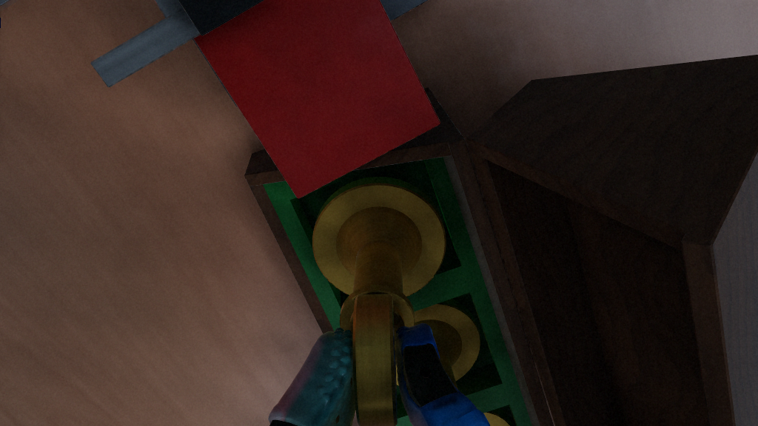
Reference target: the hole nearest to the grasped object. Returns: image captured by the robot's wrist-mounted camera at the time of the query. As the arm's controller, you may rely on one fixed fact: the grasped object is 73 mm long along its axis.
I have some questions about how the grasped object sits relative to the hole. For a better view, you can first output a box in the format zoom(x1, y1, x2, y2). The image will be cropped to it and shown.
zoom(150, 26, 550, 426)
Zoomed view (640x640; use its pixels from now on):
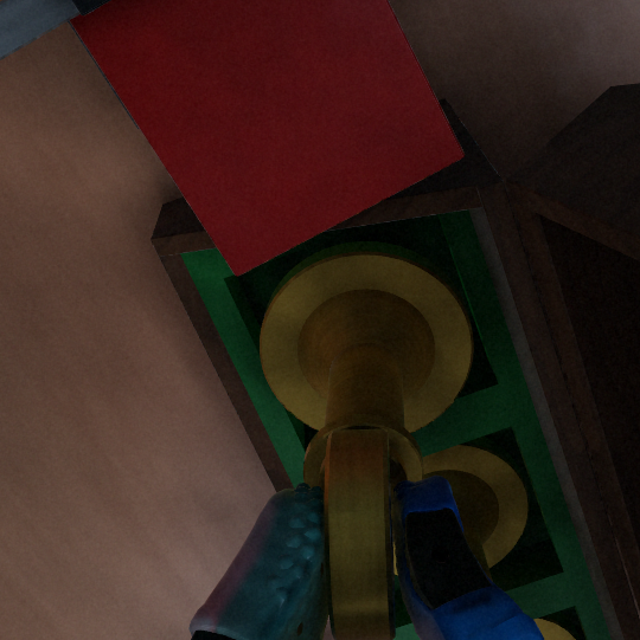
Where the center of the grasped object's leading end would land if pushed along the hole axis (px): (363, 321)
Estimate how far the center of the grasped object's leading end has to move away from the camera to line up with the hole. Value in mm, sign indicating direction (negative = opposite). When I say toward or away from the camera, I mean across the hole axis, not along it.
2.7
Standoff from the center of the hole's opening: 6.9 mm
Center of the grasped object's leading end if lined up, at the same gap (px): (369, 349)
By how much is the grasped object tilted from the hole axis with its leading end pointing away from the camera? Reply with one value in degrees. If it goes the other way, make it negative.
1
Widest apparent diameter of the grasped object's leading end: 208 px
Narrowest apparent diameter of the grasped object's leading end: 185 px
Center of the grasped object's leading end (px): (366, 337)
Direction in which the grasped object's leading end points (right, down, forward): [0.01, -0.41, 0.91]
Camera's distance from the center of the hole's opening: 19.1 cm
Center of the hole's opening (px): (366, 333)
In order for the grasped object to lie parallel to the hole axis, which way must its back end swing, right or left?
Right
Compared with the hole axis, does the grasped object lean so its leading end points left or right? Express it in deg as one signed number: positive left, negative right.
-5
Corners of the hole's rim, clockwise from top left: (221, 278), (435, 199), (499, 384), (304, 453)
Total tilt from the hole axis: 5 deg
